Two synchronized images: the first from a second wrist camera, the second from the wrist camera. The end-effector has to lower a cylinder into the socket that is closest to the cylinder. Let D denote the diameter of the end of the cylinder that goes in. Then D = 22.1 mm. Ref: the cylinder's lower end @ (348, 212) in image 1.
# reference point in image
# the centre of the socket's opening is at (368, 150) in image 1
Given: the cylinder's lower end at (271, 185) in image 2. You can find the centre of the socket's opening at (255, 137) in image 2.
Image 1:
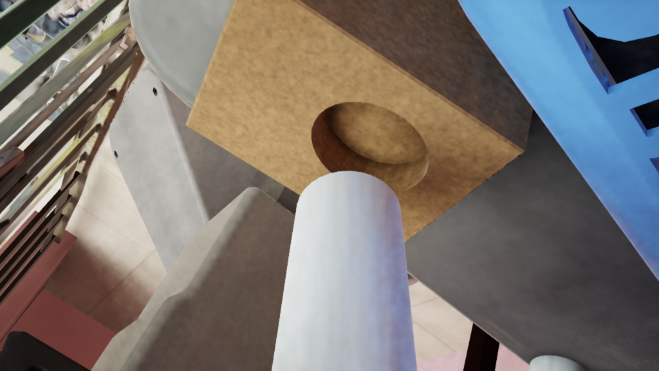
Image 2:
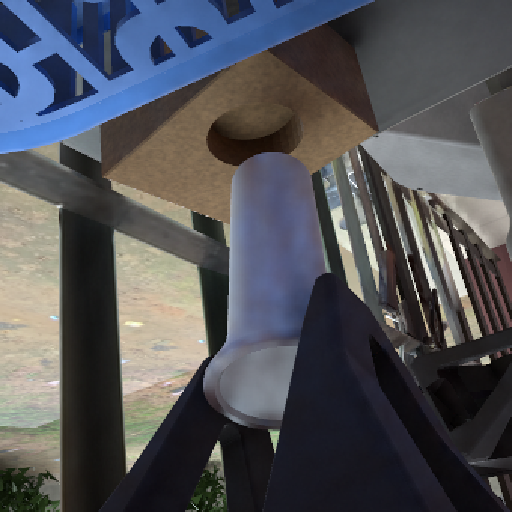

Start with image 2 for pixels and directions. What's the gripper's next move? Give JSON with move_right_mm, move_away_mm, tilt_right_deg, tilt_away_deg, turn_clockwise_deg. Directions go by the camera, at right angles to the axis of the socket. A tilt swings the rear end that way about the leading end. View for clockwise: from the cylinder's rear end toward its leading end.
{"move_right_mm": -2.0, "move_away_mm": 0.1, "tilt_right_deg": 4, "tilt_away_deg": 21, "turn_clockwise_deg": 0}
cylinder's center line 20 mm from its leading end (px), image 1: (346, 280)
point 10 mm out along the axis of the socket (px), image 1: (354, 181)
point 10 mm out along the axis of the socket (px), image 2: (260, 165)
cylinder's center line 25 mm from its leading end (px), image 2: (276, 245)
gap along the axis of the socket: 17 mm
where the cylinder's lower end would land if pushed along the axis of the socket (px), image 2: (262, 135)
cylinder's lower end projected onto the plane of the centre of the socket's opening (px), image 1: (372, 157)

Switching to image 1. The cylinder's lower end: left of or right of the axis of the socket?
right

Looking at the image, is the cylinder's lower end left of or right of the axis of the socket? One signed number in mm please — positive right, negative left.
1

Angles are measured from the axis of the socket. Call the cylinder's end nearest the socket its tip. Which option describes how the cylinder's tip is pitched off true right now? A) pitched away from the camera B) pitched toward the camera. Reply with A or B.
A

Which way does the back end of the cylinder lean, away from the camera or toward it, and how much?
Toward the camera, 17 degrees.
